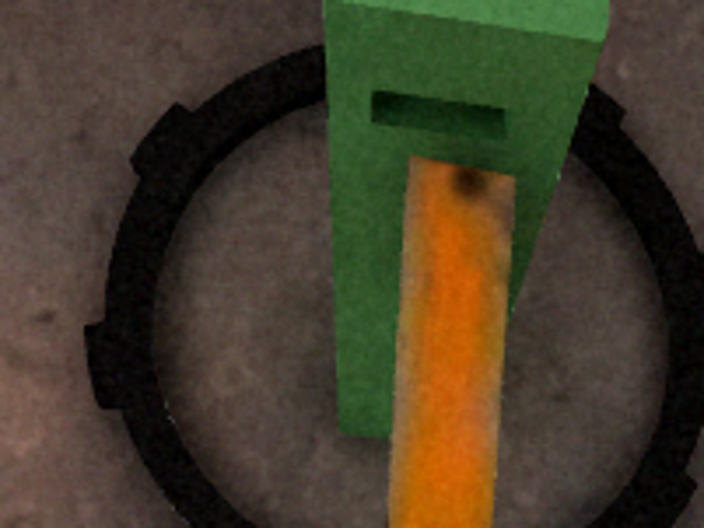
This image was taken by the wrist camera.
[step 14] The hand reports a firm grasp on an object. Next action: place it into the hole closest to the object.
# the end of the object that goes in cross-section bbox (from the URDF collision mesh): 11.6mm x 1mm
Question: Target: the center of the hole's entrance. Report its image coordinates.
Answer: (441, 116)

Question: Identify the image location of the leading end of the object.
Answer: (462, 167)

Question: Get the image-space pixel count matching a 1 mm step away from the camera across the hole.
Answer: 9.4

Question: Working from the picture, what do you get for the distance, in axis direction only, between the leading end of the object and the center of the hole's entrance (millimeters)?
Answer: 2.9 mm

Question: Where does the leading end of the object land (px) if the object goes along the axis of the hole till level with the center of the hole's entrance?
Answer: (464, 141)

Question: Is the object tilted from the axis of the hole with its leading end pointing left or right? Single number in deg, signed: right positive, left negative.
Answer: -1

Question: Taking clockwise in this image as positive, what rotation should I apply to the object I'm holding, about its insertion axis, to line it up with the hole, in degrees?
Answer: -7°

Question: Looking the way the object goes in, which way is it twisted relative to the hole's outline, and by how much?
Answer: Clockwise, 7°

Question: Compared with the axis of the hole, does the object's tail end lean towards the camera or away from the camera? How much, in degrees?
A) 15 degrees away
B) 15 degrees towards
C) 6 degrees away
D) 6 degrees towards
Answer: C

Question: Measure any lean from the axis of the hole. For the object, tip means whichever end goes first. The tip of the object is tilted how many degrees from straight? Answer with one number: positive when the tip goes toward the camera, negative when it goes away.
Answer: +6°

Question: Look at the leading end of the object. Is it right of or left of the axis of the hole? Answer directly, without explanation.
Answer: right

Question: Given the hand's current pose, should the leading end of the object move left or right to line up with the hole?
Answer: left

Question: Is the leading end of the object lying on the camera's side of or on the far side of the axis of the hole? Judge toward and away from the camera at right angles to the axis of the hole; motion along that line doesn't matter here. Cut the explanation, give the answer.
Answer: far side

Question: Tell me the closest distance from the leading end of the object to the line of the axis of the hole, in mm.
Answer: 3.6 mm
